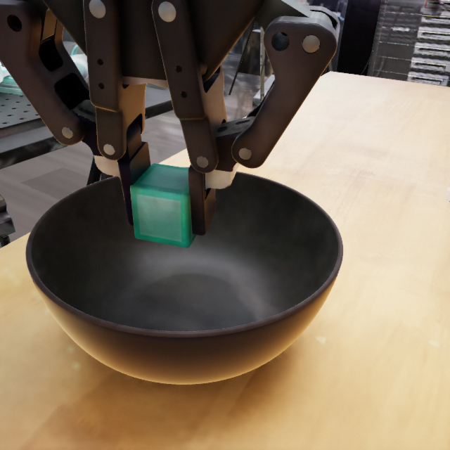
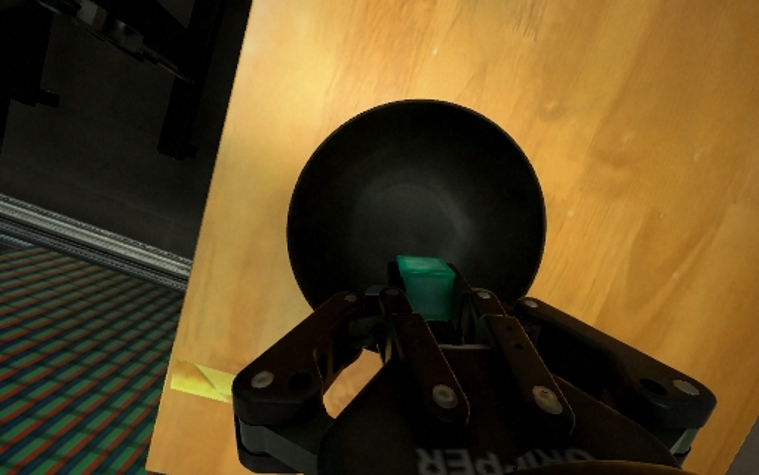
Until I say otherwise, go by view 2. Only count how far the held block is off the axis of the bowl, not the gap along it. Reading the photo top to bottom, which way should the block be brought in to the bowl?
Toward the top
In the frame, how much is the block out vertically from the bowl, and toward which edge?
23 mm, toward the bottom edge
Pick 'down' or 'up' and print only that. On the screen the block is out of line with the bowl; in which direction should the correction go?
up
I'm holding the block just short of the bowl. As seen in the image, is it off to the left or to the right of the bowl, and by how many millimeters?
To the left, 3 mm
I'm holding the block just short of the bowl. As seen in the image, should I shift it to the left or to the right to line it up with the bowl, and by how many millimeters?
To the right, 3 mm
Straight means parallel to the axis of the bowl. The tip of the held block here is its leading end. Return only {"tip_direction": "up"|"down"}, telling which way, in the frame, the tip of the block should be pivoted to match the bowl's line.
{"tip_direction": "down"}
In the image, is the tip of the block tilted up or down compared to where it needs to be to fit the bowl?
up
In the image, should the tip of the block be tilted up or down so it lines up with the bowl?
down
